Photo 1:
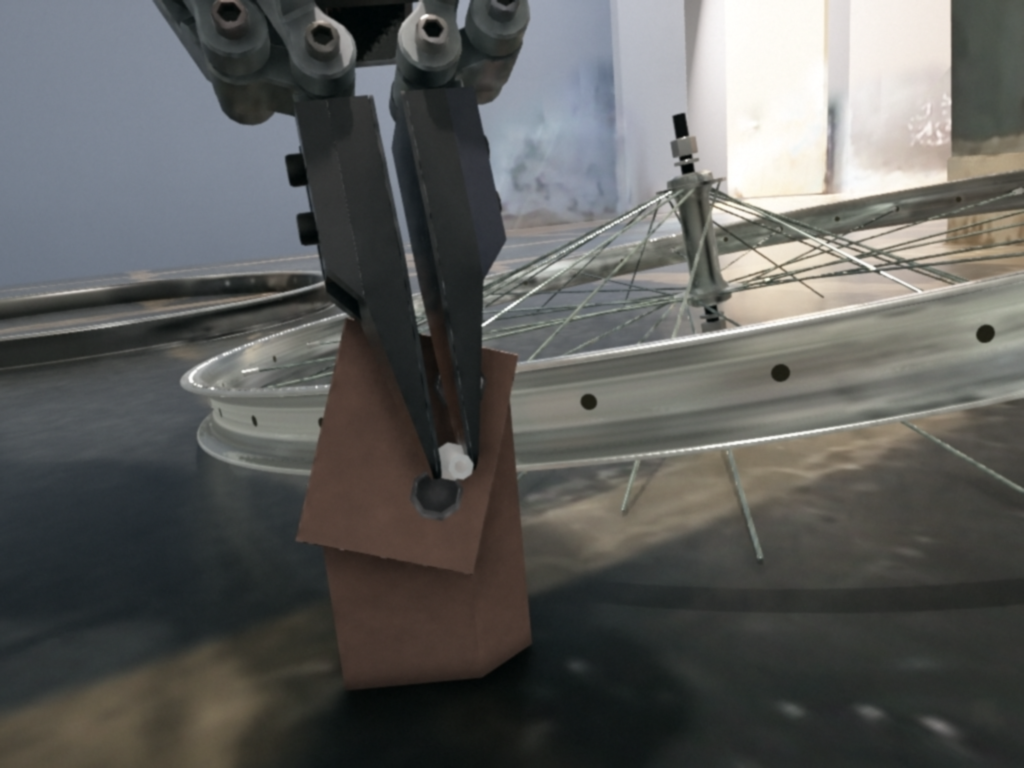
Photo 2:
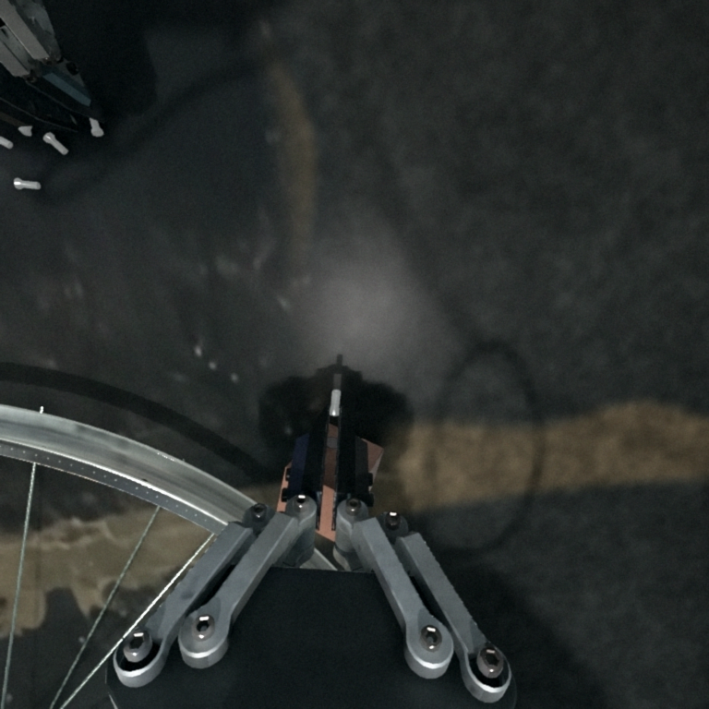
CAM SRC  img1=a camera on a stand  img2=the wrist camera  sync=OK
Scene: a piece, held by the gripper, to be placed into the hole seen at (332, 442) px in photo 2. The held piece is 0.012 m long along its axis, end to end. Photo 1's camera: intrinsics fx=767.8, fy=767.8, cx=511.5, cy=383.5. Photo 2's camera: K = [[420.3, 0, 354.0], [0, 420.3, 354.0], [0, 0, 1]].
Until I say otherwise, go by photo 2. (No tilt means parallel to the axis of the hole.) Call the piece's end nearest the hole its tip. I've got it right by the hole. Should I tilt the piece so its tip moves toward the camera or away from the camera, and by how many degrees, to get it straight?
Tip away from the camera, 2°

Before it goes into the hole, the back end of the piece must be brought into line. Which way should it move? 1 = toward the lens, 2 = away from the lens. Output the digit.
1

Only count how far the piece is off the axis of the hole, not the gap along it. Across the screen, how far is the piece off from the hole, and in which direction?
3 mm to the left

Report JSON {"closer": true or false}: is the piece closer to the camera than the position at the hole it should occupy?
{"closer": true}

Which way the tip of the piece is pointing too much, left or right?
It points too much to the right.
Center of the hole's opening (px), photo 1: (436, 494)
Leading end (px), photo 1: (449, 460)
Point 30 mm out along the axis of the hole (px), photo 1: (435, 513)
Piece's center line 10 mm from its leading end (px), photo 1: (458, 465)
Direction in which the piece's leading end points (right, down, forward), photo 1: [-0.22, 0.03, 0.98]
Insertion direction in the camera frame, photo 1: [-0.09, 0.04, 0.99]
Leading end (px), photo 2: (334, 414)
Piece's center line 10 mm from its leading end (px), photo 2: (336, 395)
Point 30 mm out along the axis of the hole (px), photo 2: (345, 393)
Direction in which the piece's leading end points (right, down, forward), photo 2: [-0.11, 0.91, 0.40]
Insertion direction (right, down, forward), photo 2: [-0.23, 0.87, 0.43]
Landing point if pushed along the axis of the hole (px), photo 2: (324, 450)
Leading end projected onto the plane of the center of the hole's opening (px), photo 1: (448, 454)

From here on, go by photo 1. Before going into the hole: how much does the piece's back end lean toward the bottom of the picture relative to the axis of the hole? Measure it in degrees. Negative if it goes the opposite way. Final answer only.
+1

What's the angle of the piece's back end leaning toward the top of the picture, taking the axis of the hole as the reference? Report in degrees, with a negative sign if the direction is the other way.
-1

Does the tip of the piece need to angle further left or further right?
Further right

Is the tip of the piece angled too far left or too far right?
Too far left
